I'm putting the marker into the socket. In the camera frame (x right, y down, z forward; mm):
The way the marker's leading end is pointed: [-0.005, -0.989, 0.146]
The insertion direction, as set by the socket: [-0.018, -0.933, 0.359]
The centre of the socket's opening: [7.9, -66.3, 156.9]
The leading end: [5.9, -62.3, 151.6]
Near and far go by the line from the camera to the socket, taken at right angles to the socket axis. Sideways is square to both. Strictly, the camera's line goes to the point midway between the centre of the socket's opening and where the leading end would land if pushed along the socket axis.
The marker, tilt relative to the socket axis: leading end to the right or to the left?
right

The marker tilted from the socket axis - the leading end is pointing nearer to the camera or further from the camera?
nearer

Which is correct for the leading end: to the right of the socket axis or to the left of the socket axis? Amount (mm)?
2 mm left

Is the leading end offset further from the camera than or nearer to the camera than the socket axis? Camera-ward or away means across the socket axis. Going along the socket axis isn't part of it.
nearer
